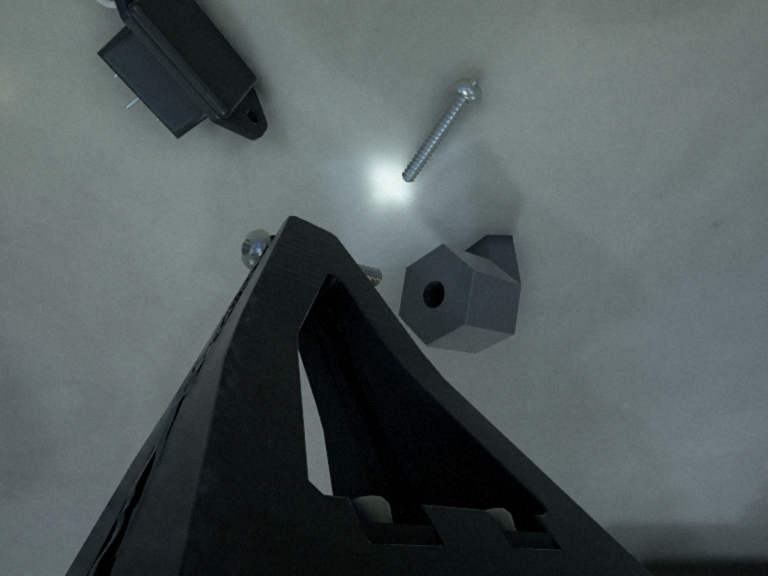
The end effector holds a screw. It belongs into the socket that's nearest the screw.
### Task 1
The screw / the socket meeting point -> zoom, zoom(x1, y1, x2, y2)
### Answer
zoom(340, 180, 530, 370)
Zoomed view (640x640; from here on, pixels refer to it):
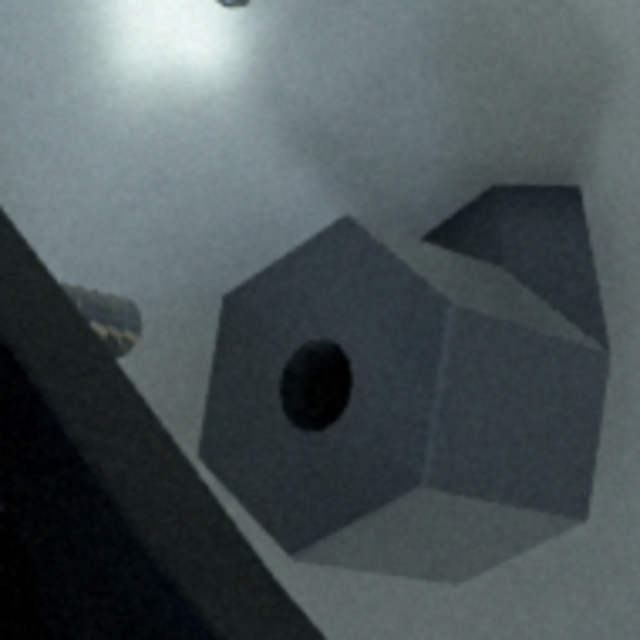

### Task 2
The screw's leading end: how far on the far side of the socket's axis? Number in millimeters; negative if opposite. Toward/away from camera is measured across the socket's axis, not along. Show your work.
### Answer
Leading end at (130, 330), socket at (315, 385)
Gap along the axis ≈ 28.0 mm
Pushed straight in, it lands at (392, 396)
Its miss has a component of 77.0 px closer to the camera
Scale that way ≈ 9.71 px/mm
Offset = 77.0 / 9.71 = 7.9 mm
Answer: -7.9

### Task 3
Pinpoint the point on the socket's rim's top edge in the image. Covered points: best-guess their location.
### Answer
(327, 338)

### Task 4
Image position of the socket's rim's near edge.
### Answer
(351, 394)

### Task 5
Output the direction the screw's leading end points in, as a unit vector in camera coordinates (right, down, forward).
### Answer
[0.71, 0.15, 0.68]

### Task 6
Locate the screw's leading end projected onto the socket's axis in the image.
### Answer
(53, 320)
